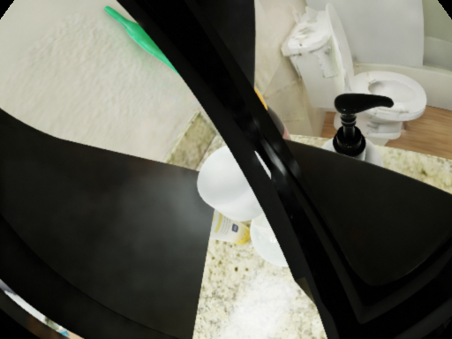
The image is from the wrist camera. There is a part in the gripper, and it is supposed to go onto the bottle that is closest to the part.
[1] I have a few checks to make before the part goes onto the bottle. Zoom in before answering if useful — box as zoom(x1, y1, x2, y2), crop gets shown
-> zoom(190, 130, 320, 260)
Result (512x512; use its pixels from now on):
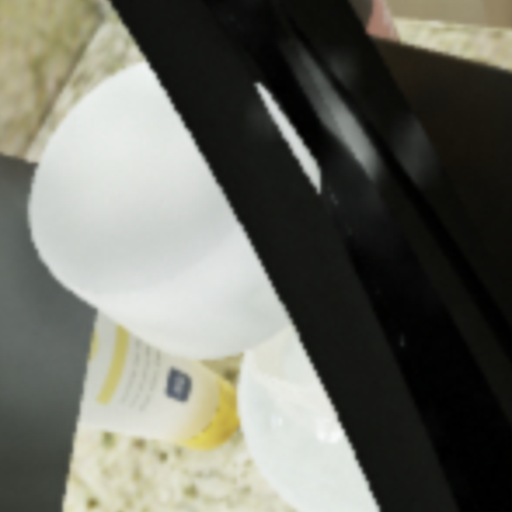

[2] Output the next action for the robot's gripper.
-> It's lined up and straight, so push it straight on.
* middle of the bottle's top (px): (305, 322)
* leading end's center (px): (220, 242)
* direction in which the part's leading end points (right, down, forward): [0.50, 0.51, 0.70]
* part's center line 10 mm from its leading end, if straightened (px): (179, 204)
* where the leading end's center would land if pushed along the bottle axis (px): (308, 324)
